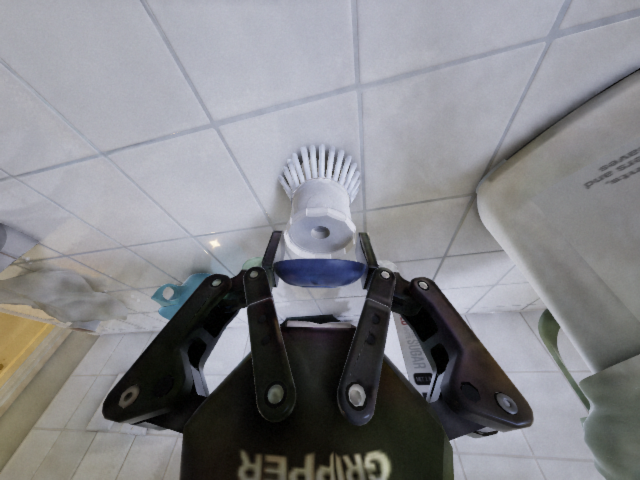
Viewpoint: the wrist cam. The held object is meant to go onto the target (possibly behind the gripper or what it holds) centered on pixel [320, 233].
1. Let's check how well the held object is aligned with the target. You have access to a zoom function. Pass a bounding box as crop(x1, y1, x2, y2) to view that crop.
crop(240, 160, 410, 330)
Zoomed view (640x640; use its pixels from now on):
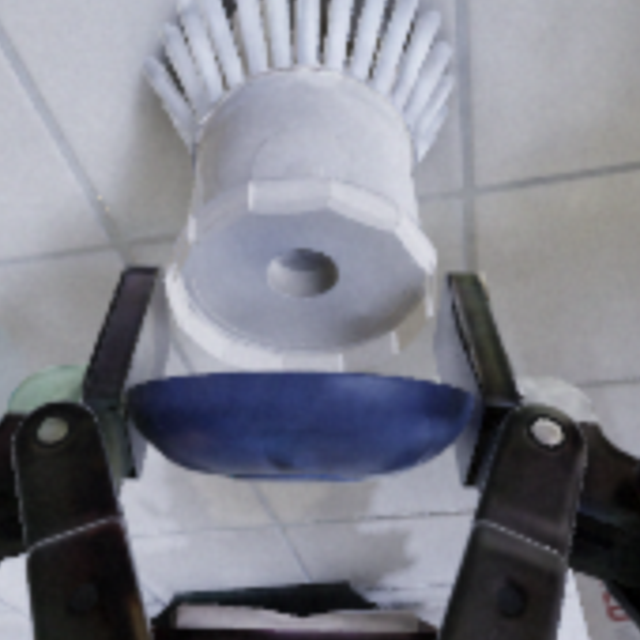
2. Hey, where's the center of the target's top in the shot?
[302, 276]
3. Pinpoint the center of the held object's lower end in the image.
[299, 395]
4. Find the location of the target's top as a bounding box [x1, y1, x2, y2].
[171, 175, 430, 353]
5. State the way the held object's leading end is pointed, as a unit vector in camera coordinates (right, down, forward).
[0.01, -0.97, 0.26]
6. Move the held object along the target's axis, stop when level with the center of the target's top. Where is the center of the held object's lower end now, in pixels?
[301, 277]
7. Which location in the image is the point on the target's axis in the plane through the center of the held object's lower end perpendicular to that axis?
[300, 395]
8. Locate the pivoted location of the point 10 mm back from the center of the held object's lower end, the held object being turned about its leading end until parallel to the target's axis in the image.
[298, 447]
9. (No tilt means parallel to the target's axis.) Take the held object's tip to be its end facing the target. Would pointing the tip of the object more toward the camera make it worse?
Yes
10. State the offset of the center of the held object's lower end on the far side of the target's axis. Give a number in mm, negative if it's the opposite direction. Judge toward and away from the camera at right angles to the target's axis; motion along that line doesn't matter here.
0
